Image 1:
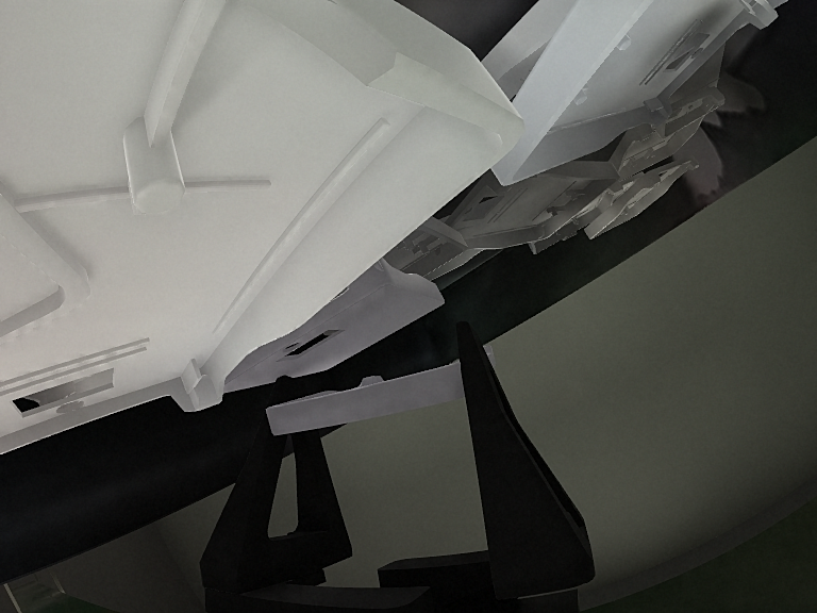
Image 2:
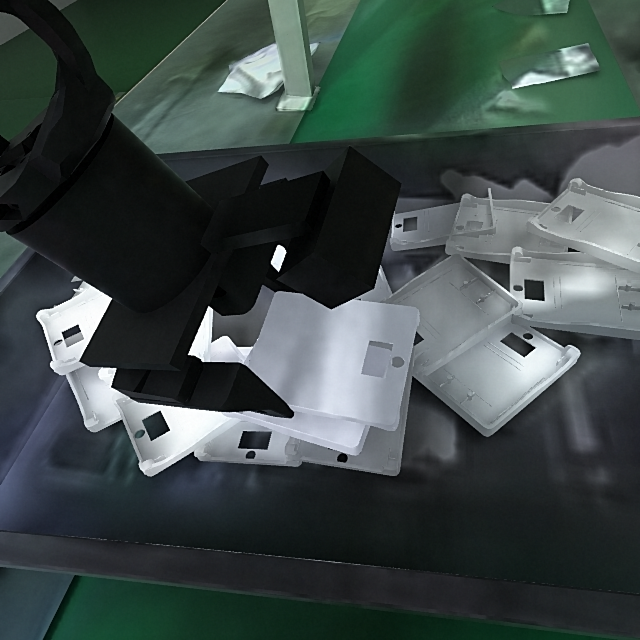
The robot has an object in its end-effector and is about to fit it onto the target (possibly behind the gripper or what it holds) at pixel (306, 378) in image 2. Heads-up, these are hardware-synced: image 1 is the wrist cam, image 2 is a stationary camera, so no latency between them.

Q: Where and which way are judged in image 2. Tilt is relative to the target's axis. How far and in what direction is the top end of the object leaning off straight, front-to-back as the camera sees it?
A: 10° toward the camera
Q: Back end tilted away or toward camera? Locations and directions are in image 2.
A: toward
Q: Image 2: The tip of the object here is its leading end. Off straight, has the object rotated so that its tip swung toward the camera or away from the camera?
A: Away from the camera
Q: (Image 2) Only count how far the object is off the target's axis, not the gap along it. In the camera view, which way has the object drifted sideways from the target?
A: To the right
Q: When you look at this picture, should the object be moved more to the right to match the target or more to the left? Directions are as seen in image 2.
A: left
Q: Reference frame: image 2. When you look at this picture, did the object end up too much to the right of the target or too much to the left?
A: right
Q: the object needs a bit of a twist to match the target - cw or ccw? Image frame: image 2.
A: cw
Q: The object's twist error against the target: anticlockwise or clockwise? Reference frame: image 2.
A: The twist error is anticlockwise.
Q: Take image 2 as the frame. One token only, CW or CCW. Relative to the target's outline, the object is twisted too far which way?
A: CCW
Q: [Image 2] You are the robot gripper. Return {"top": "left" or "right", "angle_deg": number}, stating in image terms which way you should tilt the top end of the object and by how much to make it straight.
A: {"top": "right", "angle_deg": 8}
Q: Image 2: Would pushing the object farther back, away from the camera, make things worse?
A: No
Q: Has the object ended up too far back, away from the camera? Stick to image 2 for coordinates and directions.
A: No
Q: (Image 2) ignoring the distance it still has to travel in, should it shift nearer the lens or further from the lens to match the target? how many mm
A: further from the lens, 4.0 mm
